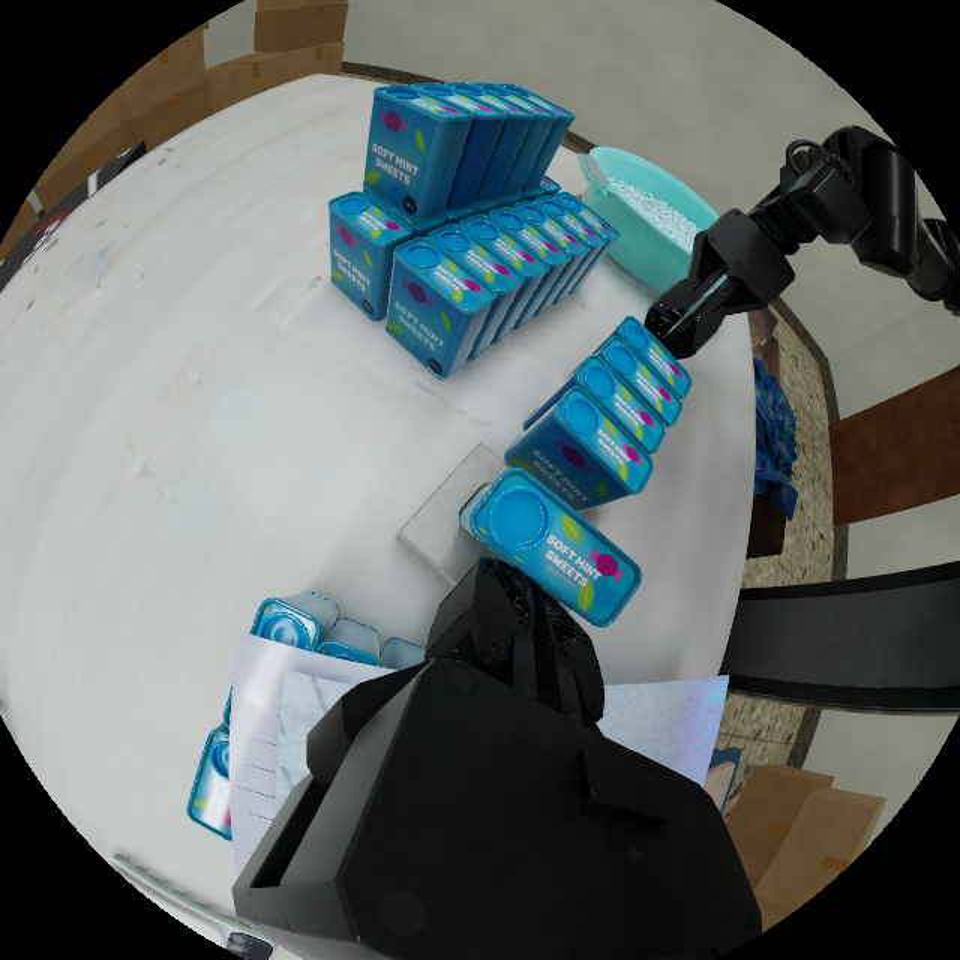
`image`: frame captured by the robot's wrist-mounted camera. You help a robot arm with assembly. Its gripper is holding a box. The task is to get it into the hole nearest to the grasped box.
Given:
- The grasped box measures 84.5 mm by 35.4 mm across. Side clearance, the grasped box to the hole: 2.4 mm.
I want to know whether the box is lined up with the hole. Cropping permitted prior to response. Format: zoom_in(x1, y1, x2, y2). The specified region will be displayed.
zoom_in(390, 400, 670, 680)
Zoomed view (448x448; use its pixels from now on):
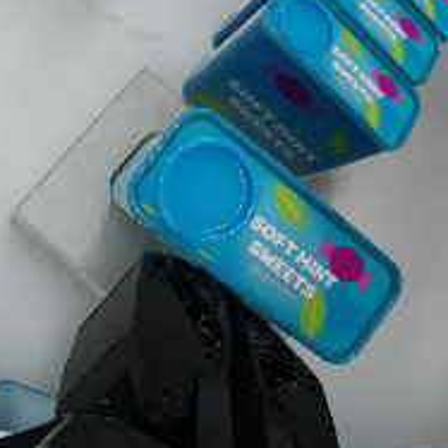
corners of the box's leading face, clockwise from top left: (152, 130), (297, 248), (250, 311), (101, 194)
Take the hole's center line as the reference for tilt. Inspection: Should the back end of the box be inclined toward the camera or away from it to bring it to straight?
The back end should be inclined 12.3° away from the camera.
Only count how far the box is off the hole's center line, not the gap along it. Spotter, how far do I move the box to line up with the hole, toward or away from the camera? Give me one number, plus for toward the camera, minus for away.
-4 mm
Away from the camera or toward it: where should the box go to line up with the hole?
Away from it
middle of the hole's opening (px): (203, 219)
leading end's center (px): (203, 223)
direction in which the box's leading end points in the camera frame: [-0.10, 0.10, 0.99]
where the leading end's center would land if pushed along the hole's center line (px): (195, 225)
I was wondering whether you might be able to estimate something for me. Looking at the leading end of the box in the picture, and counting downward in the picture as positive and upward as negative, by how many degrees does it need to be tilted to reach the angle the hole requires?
+5.9°
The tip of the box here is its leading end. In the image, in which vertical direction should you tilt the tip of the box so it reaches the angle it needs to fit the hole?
Down
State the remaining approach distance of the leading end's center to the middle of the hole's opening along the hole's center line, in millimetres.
Hard to tell from this far: about 0 to 14 mm. A closer look would settle it.
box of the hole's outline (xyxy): [101, 122, 293, 314]
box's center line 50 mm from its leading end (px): (231, 231)
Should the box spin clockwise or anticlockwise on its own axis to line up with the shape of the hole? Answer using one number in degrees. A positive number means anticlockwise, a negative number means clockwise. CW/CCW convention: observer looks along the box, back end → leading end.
-2.6
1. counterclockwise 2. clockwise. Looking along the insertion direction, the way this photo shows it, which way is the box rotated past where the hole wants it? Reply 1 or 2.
1
